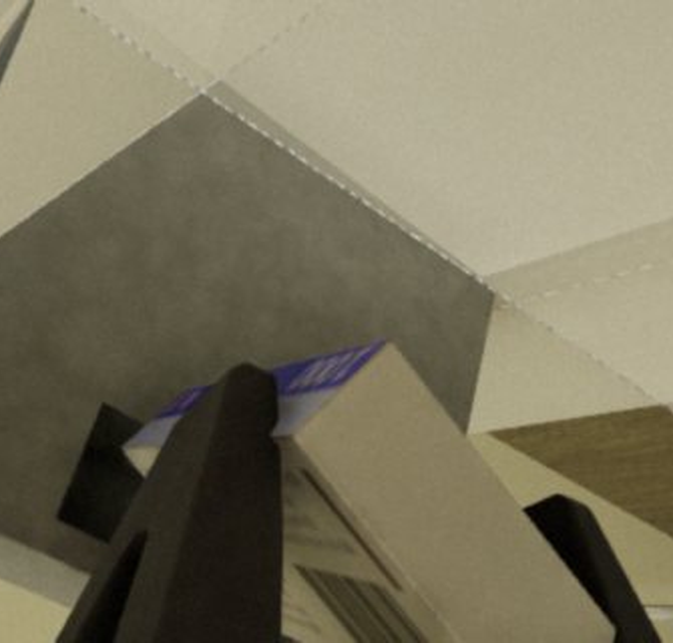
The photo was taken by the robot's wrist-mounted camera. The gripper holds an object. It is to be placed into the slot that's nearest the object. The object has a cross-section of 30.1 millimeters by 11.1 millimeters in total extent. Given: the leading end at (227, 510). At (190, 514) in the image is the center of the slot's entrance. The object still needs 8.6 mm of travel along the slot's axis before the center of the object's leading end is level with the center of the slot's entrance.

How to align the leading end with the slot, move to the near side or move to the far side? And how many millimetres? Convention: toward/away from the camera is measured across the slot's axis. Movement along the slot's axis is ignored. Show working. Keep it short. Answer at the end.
Leading end at (227, 510), slot at (190, 514)
Gap along the axis ≈ 8.6 mm
Pushed straight in, it lands at (191, 514)
Its miss has a component of 1.3 px to the far side
Scale that way ≈ 6.34 px/mm
Offset = 1.3 / 6.34 = 0.2 mm
Answer: Near side, 0.2 mm

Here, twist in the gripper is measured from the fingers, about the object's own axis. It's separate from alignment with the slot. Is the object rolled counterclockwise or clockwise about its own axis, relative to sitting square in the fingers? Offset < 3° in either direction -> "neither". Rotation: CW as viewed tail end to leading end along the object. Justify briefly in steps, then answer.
Across its leading end, its midline runs from (195, 540) to (257, 481)
Square in the fingers, that would run from (213, 552) to (241, 468)
So it's rolled about 29° clockwise
Answer: Clockwise

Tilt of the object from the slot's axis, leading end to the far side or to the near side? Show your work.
If it were straight, the object would be seen about 34° from end-on
It's seen about 20° from end-on
Its tail end leans 34 - 20 = 14° to the near side, so its leading end points to the far side
Answer: Far side

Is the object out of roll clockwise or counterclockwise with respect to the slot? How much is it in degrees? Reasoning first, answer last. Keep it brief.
Across its leading end, its midline runs from (195, 540) to (257, 481)
Matched to the slot, that would run from (210, 551) to (243, 470)
So it's rolled about 24° clockwise
Answer: Clockwise, 24°

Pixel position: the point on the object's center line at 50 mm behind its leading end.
(443, 538)

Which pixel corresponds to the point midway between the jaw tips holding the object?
(382, 458)

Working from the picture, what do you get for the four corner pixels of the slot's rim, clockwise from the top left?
(102, 401), (304, 511), (273, 622), (55, 518)

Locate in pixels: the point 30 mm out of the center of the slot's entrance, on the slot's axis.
(334, 497)

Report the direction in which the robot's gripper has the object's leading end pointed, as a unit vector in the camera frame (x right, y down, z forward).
[-0.33, 0.14, 0.93]
